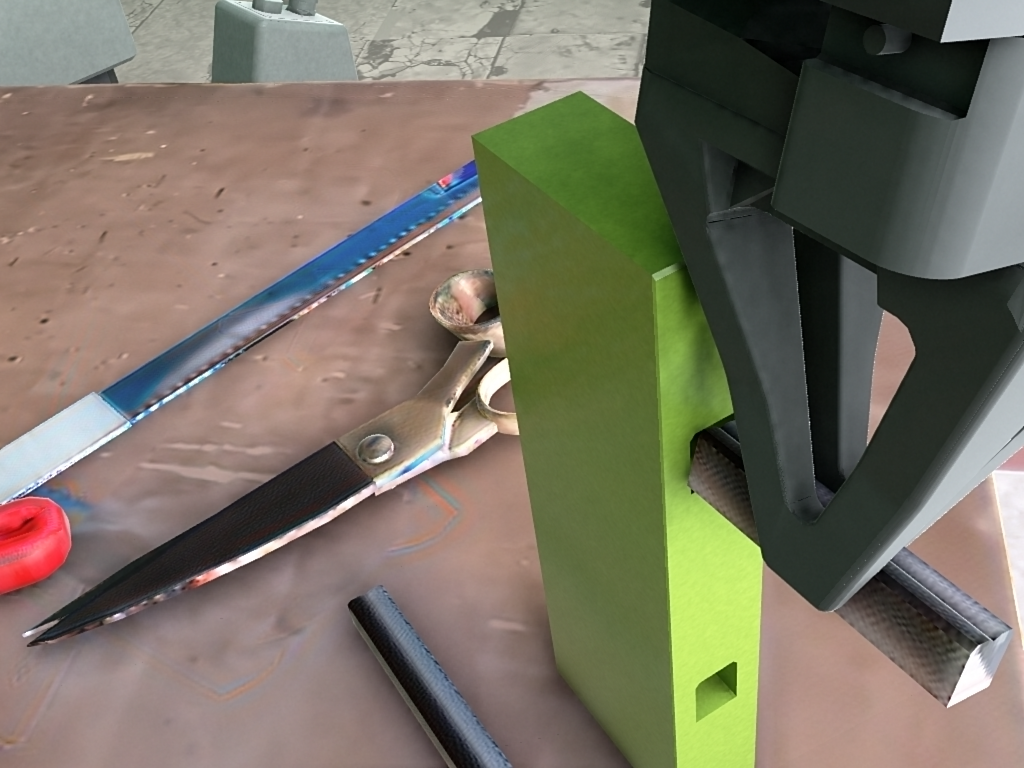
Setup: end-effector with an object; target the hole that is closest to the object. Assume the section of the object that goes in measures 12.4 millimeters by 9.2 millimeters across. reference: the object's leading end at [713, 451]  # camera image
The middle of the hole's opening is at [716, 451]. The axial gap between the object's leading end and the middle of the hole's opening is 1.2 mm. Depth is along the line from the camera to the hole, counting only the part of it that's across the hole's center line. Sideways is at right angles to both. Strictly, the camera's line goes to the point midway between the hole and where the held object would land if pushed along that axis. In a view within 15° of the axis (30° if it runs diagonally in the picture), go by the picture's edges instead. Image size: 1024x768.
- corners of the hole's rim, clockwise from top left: [689, 436], [742, 407], [741, 466], [690, 494]
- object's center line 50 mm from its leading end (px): [939, 641]
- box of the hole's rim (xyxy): [689, 407, 742, 494]
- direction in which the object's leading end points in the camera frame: [-0.53, -0.50, 0.68]
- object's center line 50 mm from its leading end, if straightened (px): [934, 648]
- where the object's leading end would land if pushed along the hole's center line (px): [709, 448]
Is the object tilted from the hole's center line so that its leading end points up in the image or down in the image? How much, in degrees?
down, 1°
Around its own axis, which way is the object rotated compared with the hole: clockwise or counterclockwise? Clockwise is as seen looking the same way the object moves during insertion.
clockwise
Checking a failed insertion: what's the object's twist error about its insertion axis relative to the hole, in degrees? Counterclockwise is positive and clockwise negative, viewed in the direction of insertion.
-16°
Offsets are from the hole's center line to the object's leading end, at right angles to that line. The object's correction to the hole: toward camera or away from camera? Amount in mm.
Away from camera, 2 mm.
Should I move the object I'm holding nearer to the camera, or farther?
I should move it farther.
